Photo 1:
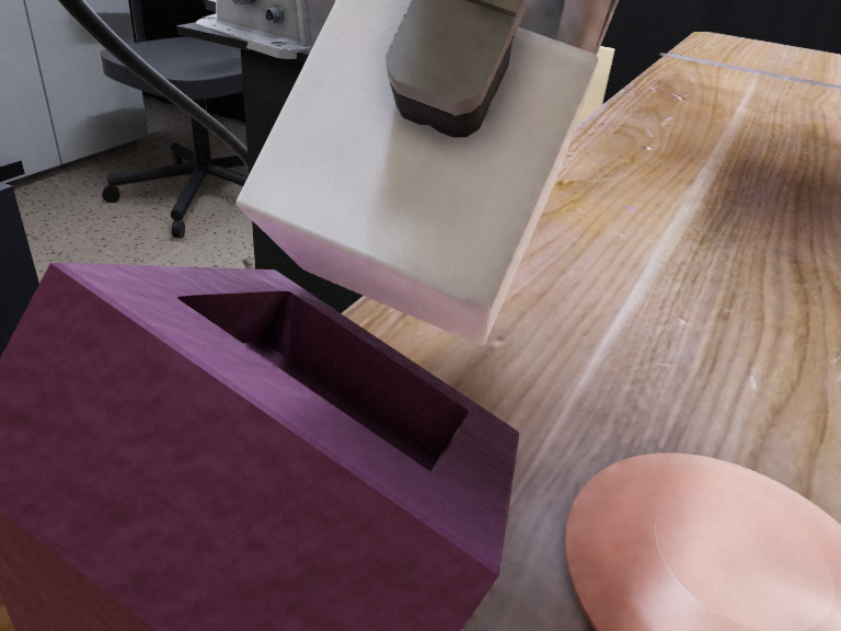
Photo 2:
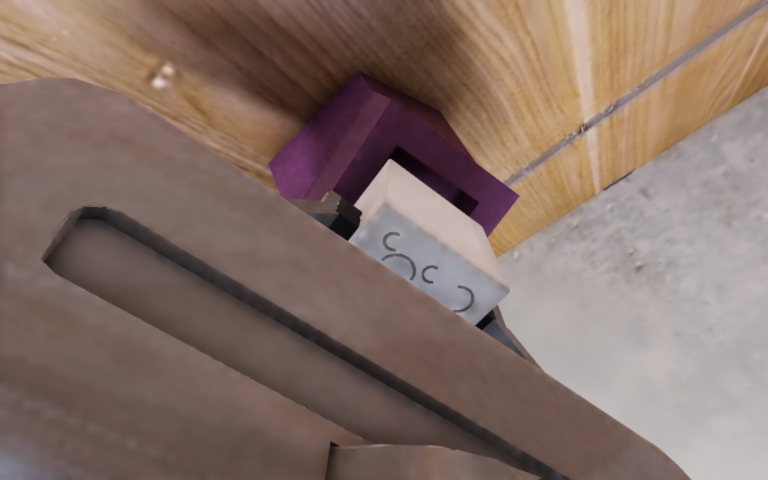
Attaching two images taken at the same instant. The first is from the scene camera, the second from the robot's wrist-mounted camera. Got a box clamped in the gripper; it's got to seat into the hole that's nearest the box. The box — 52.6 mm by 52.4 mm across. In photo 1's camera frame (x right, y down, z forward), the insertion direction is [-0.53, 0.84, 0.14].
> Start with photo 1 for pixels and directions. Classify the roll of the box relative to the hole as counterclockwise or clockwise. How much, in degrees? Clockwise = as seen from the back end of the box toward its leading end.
1 degree clockwise
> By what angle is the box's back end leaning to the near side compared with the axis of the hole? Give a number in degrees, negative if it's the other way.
-16
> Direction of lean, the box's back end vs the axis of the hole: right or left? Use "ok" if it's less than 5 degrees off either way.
left
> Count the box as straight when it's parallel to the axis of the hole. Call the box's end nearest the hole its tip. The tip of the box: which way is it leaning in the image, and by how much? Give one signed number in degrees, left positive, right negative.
-7°
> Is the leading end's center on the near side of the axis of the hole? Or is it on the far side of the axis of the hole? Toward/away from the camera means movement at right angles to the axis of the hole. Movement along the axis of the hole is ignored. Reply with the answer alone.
far side
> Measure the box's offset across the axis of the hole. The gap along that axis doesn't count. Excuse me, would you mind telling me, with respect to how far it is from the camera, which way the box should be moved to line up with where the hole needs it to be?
Nearer the camera
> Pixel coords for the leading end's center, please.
x=376, y=286
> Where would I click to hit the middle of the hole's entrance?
x=346, y=363
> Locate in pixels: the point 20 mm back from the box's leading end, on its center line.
x=413, y=206
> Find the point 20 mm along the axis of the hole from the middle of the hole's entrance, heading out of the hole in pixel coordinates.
x=394, y=284
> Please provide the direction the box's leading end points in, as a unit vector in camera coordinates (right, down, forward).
[-0.41, 0.91, -0.13]
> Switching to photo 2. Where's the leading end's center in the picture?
x=401, y=236
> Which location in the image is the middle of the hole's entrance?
x=407, y=221
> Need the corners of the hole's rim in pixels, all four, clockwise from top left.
x=396, y=144, x=479, y=202, x=416, y=286, x=330, y=242
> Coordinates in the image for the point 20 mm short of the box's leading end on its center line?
x=401, y=256
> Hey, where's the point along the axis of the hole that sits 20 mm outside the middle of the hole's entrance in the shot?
x=421, y=238
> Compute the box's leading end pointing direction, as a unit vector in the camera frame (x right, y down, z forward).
[0.04, -0.43, 0.90]
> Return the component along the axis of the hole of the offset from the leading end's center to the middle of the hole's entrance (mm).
16.5
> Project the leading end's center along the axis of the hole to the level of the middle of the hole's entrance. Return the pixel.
x=391, y=222
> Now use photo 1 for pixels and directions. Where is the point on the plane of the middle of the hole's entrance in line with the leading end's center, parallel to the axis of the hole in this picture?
x=338, y=348
